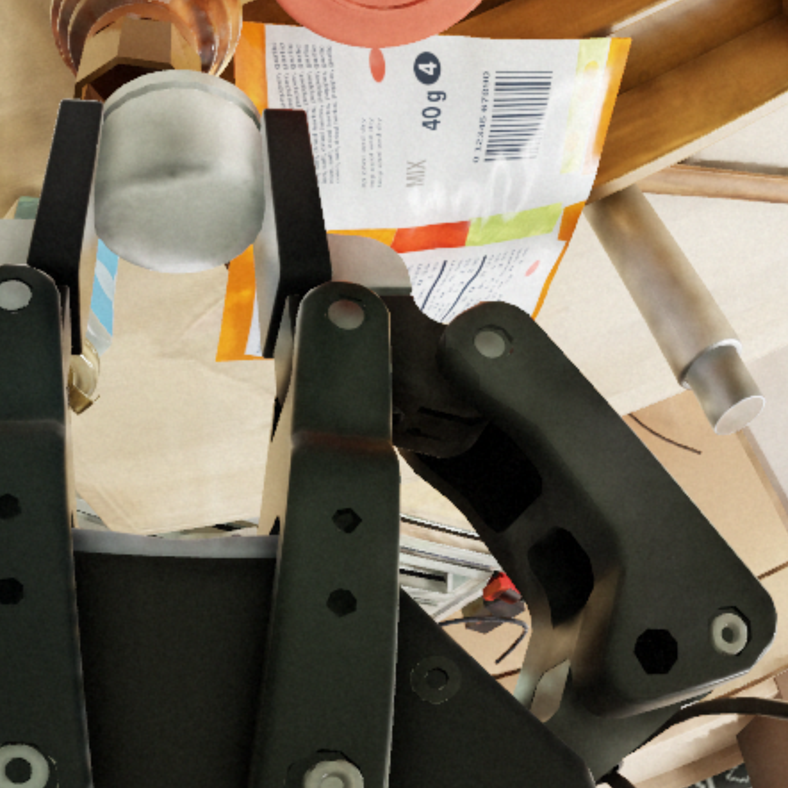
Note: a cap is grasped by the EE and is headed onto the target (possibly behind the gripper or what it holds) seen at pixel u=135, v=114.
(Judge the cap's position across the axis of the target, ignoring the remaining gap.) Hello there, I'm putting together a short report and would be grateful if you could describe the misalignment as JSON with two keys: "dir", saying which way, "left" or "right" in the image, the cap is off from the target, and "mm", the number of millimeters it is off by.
{"dir": "right", "mm": 8}
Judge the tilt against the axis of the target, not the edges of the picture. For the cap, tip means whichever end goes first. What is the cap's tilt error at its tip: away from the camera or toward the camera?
The tip is off by 7° toward the camera.
